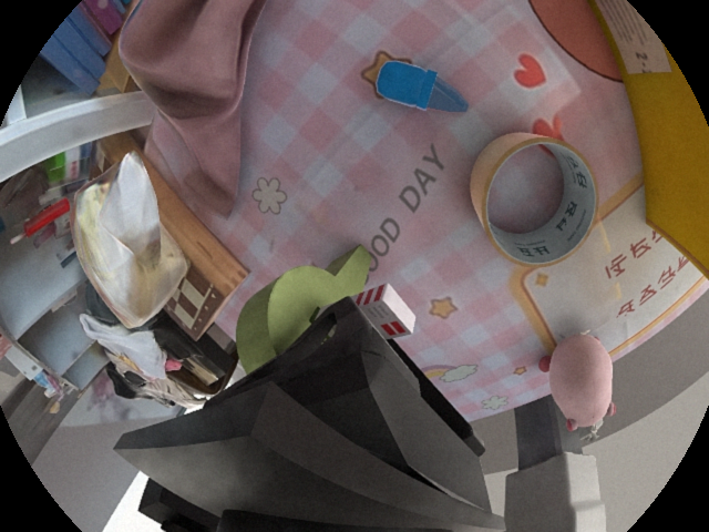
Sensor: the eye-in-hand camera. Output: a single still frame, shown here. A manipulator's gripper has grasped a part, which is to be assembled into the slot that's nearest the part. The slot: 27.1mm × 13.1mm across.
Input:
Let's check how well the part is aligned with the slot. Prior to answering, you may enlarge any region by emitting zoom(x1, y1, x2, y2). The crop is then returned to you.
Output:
zoom(300, 260, 440, 400)
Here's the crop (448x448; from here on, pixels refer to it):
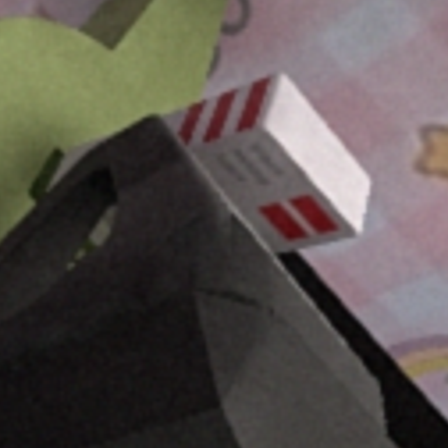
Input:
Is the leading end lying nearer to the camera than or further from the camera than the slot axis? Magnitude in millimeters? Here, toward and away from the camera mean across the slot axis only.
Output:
0 mm
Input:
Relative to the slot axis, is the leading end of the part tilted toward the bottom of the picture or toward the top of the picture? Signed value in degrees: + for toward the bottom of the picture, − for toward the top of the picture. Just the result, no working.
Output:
-5
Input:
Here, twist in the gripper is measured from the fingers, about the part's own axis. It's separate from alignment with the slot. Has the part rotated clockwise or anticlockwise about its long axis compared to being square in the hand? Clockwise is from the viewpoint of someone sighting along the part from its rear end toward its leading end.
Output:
Anticlockwise
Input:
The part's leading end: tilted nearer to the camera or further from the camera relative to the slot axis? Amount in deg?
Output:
6 degrees further
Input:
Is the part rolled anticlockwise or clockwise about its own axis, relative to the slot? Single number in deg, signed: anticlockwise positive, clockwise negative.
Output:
5
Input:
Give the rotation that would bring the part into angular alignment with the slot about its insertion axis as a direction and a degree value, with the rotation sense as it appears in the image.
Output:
clockwise 5 deg
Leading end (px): (102, 217)
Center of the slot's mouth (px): (92, 221)
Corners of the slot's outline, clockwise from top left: (55, 144), (150, 245), (129, 297), (27, 193)
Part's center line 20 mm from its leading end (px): (187, 194)
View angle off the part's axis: 44 degrees
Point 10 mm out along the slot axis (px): (133, 204)
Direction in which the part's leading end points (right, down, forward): [-0.73, 0.33, 0.60]
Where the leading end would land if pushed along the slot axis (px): (91, 221)
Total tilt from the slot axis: 8 degrees
